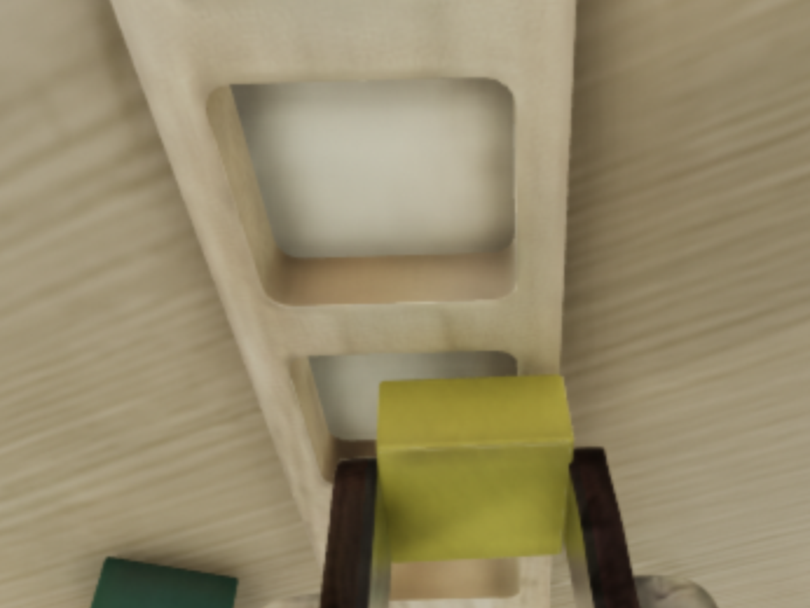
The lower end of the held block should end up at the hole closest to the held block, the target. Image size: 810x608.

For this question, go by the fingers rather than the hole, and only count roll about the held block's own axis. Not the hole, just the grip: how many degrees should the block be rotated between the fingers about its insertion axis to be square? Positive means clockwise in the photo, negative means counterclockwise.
-3°

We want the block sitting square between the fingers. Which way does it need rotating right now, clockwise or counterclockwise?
It needs rotating counterclockwise, by 3°.

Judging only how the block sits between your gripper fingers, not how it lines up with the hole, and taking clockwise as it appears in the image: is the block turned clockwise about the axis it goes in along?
Yes

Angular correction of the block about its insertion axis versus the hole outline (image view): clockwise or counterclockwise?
counterclockwise

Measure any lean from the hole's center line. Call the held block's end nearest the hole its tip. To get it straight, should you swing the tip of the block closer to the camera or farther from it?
closer

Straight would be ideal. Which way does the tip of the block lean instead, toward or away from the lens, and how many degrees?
Away from the lens, 7°

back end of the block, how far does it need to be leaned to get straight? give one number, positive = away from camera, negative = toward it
+7°

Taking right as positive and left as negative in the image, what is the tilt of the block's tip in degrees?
-3°

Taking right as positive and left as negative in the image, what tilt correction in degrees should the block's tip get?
3°

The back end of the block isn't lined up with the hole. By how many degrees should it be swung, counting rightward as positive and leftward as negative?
-3°

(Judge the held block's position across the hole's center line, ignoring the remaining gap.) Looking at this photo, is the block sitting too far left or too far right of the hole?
It's sitting too far right.

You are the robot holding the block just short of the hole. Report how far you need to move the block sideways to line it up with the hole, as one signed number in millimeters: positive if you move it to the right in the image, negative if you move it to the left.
-10.9 mm
